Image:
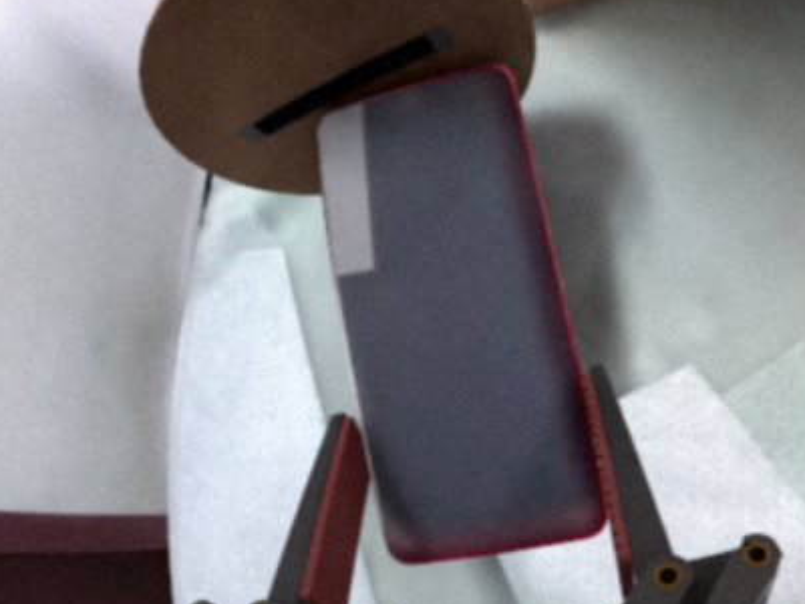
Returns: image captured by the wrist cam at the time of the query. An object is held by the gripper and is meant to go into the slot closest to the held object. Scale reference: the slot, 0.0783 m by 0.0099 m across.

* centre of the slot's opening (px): (338, 87)
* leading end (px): (410, 90)
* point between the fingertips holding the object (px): (471, 400)
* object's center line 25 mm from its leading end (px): (420, 147)
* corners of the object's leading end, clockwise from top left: (320, 112), (499, 61), (502, 73), (329, 121)
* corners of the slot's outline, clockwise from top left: (251, 124), (424, 34), (436, 51), (267, 136)
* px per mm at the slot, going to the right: 2.6
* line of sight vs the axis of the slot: 46 deg
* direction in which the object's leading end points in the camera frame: [-0.20, -0.98, 0.07]
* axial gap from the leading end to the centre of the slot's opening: 0.4 cm
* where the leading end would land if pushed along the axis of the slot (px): (409, 83)

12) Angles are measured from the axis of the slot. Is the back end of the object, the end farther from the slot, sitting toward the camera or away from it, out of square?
Away from it

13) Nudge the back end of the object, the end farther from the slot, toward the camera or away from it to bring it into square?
Toward the camera

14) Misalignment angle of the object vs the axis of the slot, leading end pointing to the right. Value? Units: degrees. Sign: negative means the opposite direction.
-2

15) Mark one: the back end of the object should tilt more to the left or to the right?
left

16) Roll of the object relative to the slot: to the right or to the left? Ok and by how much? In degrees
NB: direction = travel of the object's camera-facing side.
right, 11 deg

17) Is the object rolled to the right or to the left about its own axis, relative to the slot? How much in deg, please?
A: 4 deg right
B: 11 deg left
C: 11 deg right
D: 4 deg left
C
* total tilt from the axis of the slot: 12 deg
